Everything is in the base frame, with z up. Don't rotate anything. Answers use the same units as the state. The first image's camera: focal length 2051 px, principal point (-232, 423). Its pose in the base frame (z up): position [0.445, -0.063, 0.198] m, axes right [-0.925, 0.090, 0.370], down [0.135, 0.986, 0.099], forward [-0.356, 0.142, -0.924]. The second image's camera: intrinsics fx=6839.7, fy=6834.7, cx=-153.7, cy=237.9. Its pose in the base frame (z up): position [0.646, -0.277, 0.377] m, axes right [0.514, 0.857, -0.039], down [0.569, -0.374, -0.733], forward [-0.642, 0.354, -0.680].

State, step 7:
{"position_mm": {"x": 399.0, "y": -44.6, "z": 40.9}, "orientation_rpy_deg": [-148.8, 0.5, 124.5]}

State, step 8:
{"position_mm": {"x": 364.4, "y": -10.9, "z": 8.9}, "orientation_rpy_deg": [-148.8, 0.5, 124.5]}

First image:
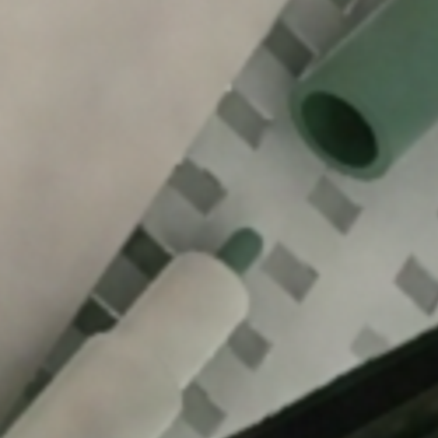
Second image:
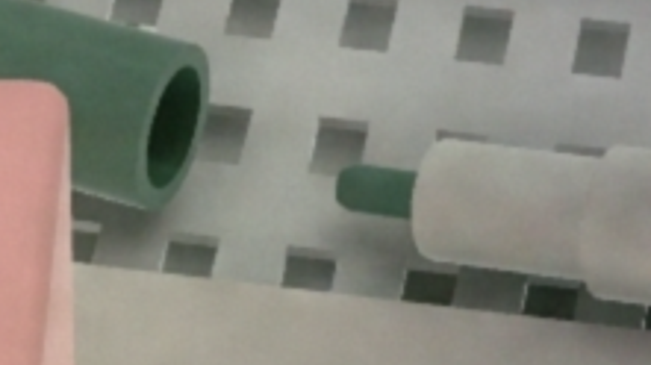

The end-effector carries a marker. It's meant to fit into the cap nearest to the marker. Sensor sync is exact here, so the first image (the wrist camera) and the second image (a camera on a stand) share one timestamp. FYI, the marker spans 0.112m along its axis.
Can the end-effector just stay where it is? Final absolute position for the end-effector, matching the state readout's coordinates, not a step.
{"x": 364.4, "y": -10.9, "z": 8.9}
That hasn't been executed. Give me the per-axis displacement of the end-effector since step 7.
{"x": -34.6, "y": 33.7, "z": -32.0}
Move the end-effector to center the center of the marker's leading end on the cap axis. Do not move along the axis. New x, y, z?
{"x": 366.8, "y": -15.3, "z": 15.3}
